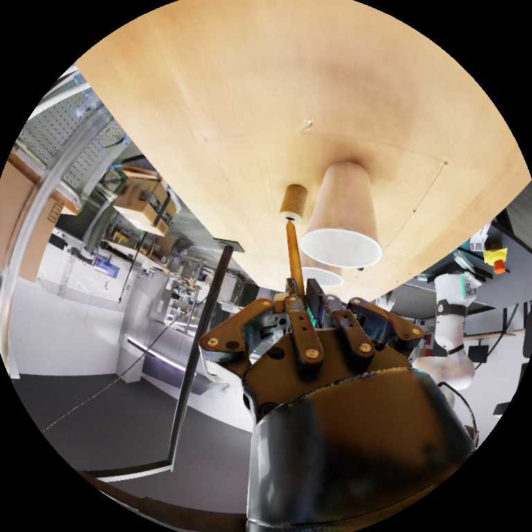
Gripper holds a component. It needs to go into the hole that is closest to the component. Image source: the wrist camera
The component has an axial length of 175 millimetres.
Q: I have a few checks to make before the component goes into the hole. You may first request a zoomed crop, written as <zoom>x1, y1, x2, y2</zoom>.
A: <zoom>240, 180, 340, 280</zoom>
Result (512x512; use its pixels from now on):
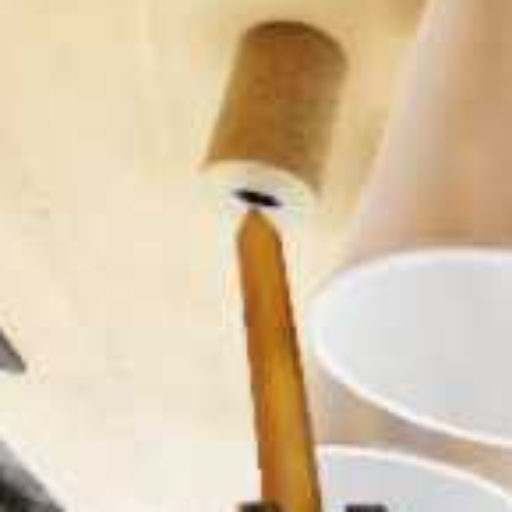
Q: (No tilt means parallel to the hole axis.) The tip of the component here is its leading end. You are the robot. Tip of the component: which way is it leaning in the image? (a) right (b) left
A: b
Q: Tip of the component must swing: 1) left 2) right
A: 2
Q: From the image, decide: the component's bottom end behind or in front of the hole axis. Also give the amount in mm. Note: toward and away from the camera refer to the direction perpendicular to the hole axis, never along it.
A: in front, 2.9 mm
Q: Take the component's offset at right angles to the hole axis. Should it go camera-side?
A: No.
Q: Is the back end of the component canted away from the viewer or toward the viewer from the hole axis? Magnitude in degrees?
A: toward, 27 deg
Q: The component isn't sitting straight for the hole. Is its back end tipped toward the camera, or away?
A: Toward
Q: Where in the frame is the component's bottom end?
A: x=253, y=202
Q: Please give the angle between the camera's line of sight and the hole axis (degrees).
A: 58 deg
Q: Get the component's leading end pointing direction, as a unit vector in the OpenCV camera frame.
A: [0.02, -0.73, 0.69]
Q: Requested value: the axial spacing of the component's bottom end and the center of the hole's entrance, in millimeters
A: 3.5 mm
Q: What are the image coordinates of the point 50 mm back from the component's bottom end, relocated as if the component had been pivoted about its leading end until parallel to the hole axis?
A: x=209, y=366
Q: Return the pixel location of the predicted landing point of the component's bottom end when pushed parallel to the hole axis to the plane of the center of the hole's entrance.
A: x=255, y=192
